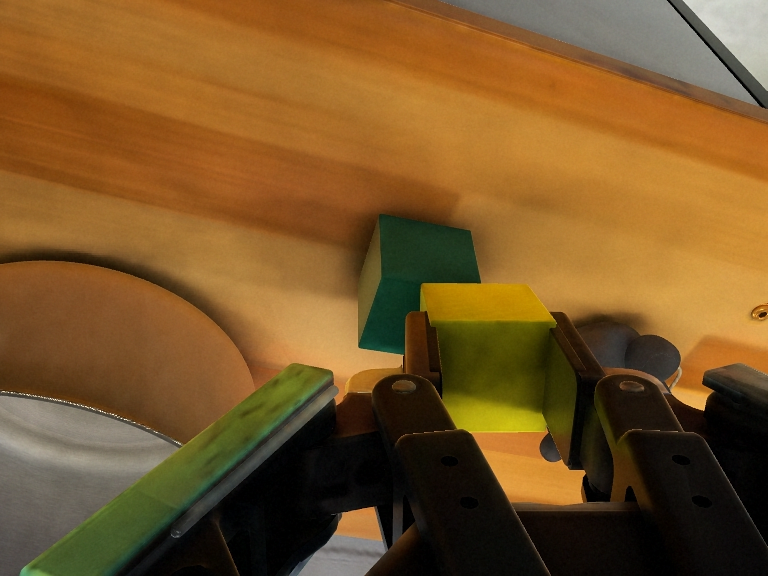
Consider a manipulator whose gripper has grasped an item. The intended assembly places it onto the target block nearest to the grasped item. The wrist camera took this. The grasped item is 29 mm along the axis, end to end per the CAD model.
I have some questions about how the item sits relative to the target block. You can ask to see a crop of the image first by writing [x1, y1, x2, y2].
[240, 80, 640, 480]
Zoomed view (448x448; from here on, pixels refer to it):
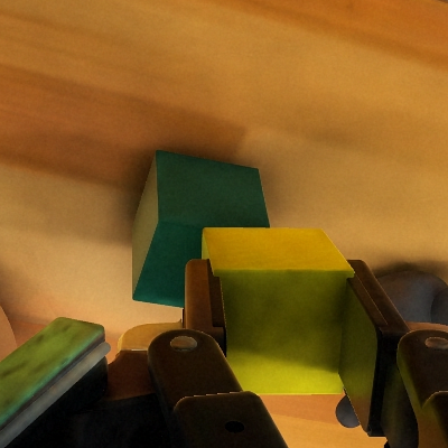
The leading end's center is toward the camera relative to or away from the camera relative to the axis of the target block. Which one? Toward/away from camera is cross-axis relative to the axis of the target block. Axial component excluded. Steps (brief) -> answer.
Leading end at (259, 283), target block at (200, 271)
Gap along the axis ≈ 7.5 mm
Pushed straight on, it lands at (255, 261)
Its miss has a component of 3.4 px toward the camera
Scale that way ≈ 2.77 px/mm
Offset = 3.4 / 2.77 = 1.2 mm
Final answer: toward
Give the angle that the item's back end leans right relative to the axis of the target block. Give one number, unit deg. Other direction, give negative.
4
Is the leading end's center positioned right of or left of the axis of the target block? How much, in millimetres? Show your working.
Leading end at (259, 283), target block at (200, 271)
Gap along the axis ≈ 7.5 mm
Pushed straight on, it lands at (255, 261)
Its miss has a component of 56.1 px right
Scale that way ≈ 3.96 px/mm
Offset = 56.1 / 3.96 = 14.2 mm
Final answer: right, 14.2 mm
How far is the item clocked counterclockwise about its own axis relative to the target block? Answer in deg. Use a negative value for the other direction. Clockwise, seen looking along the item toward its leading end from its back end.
13
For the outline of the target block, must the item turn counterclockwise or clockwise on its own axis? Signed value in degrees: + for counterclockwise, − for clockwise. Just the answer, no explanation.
-13
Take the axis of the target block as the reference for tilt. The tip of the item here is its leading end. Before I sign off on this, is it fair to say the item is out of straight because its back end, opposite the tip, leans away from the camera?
No
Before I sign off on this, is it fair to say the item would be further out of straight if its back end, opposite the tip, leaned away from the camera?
No
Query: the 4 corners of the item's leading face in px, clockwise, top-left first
(202, 226), (322, 227), (313, 336), (198, 336)
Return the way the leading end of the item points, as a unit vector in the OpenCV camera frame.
[-0.03, -0.30, 0.95]
